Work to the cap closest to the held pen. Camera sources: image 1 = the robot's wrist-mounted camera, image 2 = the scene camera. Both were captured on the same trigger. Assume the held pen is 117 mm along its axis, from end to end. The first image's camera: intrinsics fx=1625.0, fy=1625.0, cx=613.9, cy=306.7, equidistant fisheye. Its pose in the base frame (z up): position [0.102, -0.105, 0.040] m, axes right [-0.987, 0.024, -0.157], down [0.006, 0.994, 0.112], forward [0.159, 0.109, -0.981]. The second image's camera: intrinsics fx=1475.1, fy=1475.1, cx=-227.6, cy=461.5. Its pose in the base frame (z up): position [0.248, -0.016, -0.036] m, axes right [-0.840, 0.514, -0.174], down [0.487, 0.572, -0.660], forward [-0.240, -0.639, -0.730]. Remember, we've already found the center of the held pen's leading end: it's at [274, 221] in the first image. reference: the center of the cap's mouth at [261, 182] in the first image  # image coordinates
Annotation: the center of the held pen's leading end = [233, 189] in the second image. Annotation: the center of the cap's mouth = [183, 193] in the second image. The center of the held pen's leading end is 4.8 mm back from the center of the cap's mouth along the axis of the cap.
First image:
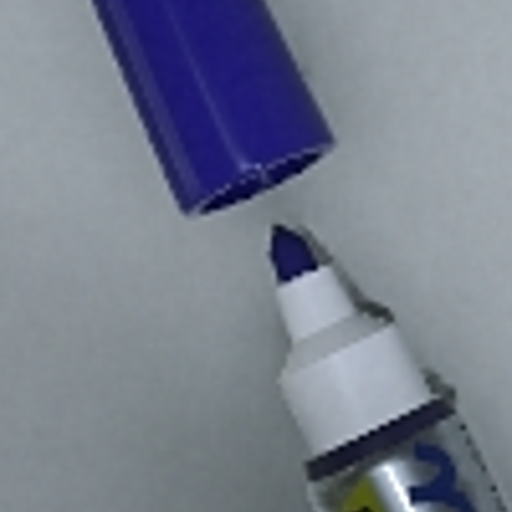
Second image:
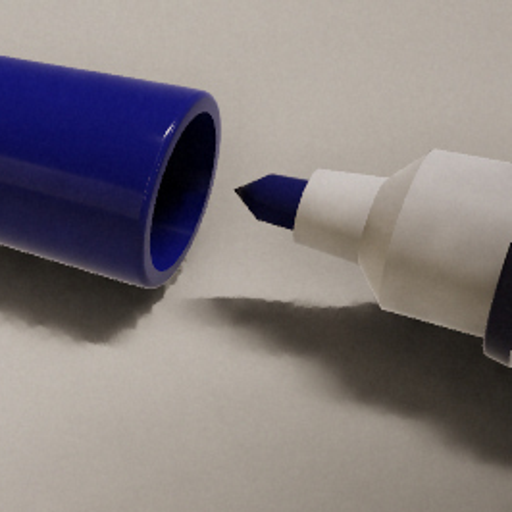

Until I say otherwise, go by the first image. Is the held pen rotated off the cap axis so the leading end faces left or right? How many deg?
0°

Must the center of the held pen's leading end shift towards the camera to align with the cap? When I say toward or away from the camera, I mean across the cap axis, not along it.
No

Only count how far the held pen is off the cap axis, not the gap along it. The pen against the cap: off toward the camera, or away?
toward the camera

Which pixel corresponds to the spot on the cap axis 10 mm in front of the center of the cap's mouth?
[299, 263]

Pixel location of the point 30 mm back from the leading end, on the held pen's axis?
[393, 467]

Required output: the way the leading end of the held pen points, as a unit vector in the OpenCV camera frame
[-0.43, -0.90, -0.03]

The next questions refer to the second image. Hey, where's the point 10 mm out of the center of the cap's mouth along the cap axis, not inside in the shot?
[286, 217]

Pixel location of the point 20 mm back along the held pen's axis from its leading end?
[456, 241]

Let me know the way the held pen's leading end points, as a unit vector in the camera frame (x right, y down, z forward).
[-0.82, -0.31, 0.48]

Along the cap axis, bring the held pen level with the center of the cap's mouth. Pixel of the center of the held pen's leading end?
[184, 178]

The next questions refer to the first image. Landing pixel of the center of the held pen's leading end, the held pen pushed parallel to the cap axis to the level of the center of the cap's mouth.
[256, 182]

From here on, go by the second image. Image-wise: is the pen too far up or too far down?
Too far up

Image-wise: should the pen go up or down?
Down
